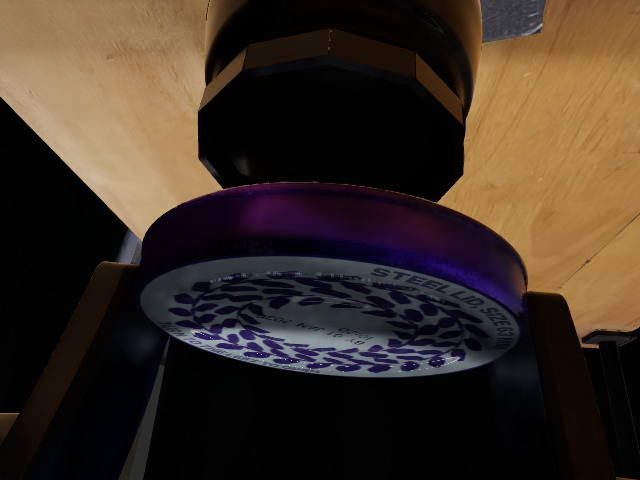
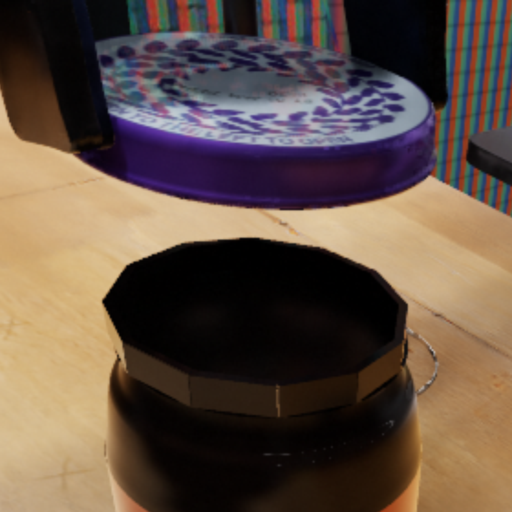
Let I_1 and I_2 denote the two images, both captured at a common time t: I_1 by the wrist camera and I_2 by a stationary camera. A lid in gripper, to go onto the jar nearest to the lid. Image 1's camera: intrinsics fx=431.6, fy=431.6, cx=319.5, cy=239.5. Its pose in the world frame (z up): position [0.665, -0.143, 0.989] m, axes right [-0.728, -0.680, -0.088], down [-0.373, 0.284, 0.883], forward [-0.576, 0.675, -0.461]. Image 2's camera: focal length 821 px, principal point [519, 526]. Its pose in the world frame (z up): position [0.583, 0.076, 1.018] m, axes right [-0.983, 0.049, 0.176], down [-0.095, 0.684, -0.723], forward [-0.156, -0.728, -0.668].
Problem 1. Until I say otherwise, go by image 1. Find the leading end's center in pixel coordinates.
[329, 288]
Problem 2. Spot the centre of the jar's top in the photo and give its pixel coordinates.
[328, 166]
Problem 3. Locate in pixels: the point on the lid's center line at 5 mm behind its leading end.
[327, 314]
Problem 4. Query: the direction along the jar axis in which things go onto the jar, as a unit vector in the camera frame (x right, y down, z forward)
[0.09, -0.88, 0.46]
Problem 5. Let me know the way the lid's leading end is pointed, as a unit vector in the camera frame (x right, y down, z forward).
[0.09, -0.87, 0.48]
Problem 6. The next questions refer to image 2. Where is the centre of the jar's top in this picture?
[264, 302]
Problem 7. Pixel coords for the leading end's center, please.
[257, 137]
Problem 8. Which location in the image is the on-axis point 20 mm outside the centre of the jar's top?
[260, 207]
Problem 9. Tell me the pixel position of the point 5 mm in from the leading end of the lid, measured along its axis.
[255, 108]
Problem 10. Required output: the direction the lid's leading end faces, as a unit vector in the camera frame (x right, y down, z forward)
[-0.16, 0.73, 0.66]
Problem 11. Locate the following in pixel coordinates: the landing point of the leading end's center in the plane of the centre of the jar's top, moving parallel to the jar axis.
[262, 290]
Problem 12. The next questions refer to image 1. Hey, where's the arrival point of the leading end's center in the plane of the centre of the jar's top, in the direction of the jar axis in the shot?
[340, 155]
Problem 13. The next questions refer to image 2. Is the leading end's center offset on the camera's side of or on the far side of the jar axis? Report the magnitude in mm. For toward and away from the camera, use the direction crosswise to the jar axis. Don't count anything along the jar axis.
Far side, 5.2 mm
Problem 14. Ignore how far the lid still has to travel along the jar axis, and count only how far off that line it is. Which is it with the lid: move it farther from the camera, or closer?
Move it closer to the camera, 5.2 mm.
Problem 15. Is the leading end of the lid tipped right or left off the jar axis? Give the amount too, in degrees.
Right, 1°
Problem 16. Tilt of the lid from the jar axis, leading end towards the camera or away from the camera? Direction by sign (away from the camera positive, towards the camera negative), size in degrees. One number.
-1
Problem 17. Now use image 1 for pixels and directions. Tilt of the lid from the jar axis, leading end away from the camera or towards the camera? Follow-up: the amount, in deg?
Away, 1°
